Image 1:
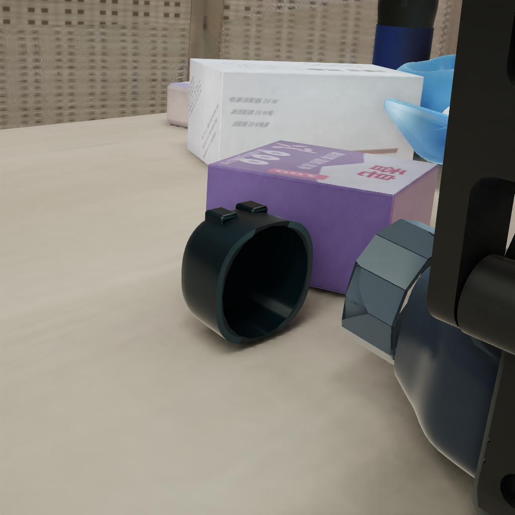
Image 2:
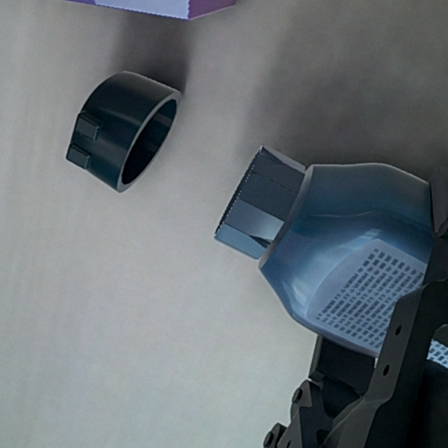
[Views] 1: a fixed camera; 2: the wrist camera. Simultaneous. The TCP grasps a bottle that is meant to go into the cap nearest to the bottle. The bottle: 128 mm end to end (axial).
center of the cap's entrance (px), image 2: (150, 141)
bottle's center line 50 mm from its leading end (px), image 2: (365, 259)
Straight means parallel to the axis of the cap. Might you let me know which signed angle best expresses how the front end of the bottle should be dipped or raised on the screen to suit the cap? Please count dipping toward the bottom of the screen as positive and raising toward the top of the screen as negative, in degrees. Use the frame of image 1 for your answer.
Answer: +5.1°
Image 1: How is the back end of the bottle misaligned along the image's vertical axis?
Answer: Tilted down
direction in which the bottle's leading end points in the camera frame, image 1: [-0.66, -0.38, 0.64]
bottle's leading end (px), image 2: (237, 190)
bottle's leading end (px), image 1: (385, 281)
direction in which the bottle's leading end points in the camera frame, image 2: [-0.86, -0.48, -0.16]
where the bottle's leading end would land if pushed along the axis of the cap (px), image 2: (141, 137)
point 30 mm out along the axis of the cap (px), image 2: (225, 183)
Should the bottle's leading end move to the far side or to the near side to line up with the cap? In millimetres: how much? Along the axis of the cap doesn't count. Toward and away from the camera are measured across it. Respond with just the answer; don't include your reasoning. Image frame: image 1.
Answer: near side, 1.4 mm
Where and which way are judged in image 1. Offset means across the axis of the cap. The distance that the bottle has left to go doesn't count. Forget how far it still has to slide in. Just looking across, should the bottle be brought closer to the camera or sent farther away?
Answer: closer
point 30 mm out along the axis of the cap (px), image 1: (346, 319)
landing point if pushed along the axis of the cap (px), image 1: (287, 242)
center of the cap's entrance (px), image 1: (267, 282)
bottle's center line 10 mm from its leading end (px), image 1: (416, 297)
